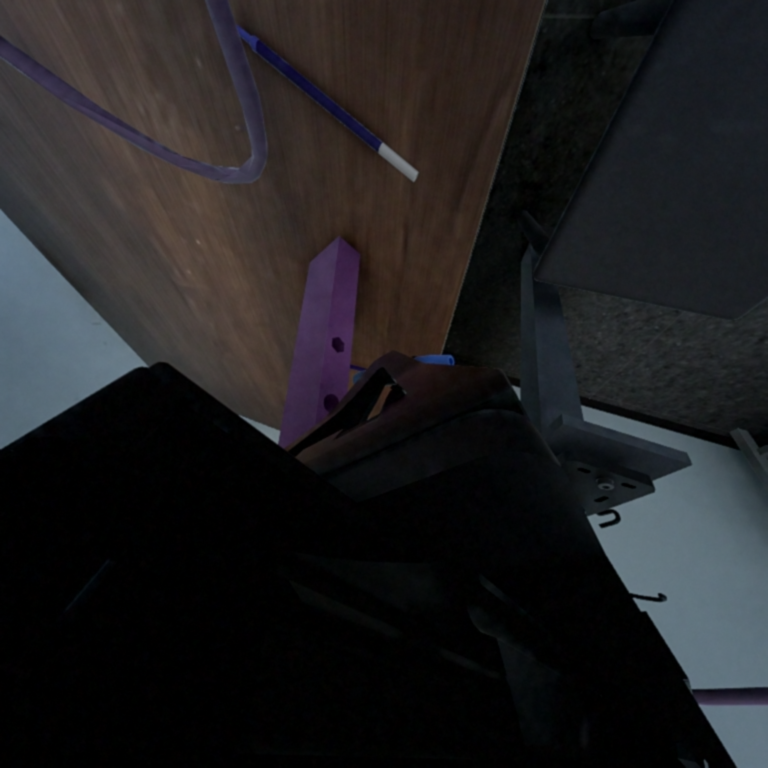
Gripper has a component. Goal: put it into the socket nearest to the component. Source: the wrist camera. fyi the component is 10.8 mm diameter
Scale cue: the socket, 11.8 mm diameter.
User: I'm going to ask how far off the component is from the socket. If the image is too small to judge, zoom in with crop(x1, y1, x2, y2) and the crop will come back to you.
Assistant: crop(280, 350, 380, 450)
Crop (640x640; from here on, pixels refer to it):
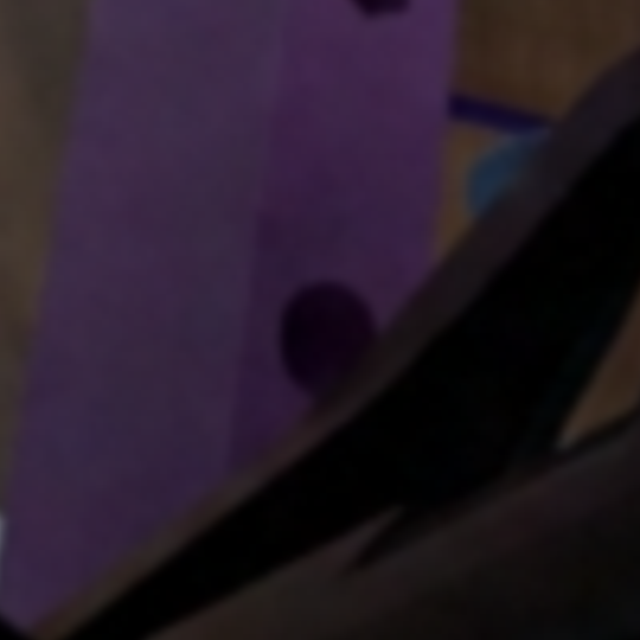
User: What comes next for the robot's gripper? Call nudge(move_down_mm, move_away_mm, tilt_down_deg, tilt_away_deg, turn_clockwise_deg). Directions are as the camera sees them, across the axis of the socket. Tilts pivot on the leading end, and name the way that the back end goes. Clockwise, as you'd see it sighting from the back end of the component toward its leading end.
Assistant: nudge(8.2, 2.8, -3, 6, 0)
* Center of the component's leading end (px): [507, 195]
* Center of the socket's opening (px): [331, 341]
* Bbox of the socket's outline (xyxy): [279, 280, 380, 403]
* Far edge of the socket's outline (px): [378, 327]
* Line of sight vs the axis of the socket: 38°
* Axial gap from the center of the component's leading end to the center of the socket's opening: 30.4 mm
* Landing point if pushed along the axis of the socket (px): [284, 263]
